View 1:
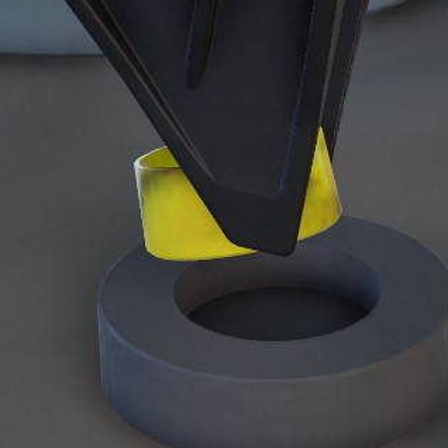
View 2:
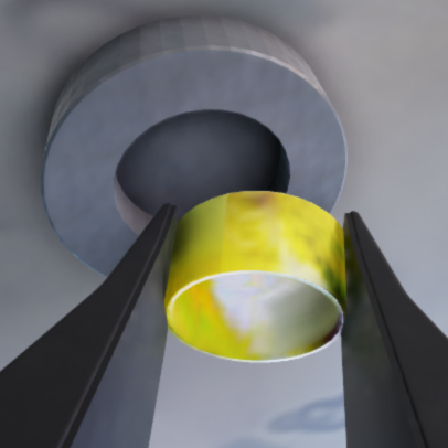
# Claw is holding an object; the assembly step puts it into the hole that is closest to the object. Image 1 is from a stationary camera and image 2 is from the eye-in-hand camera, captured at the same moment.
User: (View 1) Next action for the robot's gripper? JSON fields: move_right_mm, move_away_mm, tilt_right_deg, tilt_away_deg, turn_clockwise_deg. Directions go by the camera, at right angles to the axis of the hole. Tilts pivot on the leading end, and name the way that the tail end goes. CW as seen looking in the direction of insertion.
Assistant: {"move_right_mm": 6.1, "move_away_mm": 9.4, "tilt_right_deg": 9, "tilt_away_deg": -15, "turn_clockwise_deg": 0}
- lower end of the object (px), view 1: (245, 234)
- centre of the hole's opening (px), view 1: (277, 289)
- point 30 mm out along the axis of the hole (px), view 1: (274, 154)
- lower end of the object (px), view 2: (260, 244)
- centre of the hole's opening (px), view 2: (205, 185)
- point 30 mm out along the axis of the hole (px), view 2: (221, 278)
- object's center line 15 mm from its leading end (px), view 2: (256, 307)
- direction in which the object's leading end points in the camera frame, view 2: [0.00, -0.65, 0.76]
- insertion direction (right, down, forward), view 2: [-0.26, -0.49, 0.83]
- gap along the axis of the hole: 18 mm
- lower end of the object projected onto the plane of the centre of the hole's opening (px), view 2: (247, 195)
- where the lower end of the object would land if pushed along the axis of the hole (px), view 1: (247, 313)

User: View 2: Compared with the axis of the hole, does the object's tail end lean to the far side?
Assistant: yes

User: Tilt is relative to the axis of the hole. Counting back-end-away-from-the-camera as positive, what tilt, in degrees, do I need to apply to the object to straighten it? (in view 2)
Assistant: -9 degrees
